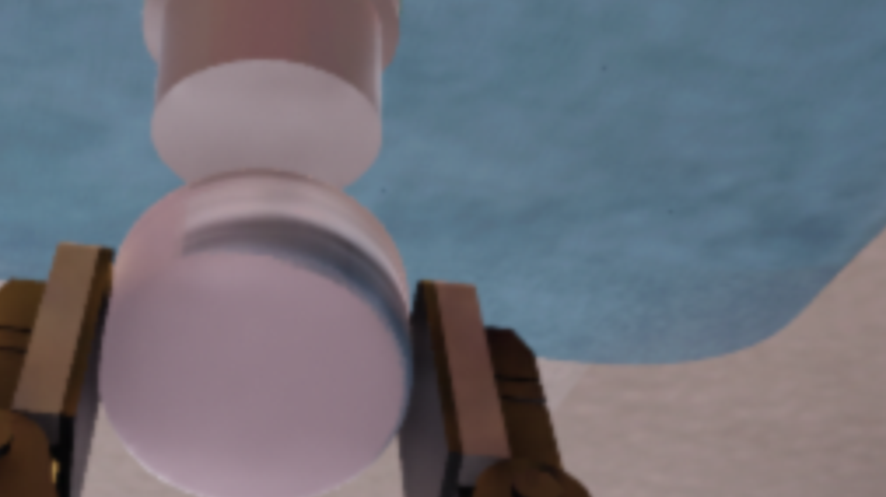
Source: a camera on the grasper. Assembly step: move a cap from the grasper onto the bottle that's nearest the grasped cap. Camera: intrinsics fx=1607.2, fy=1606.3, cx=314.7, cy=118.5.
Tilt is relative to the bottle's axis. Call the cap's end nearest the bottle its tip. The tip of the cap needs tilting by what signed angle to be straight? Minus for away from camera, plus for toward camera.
+24.1°
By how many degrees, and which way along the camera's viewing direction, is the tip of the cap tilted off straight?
24.1° away from the camera
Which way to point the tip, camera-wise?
Toward the camera.
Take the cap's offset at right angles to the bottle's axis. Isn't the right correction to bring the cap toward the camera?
Yes
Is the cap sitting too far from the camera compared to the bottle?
Yes
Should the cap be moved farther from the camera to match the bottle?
No
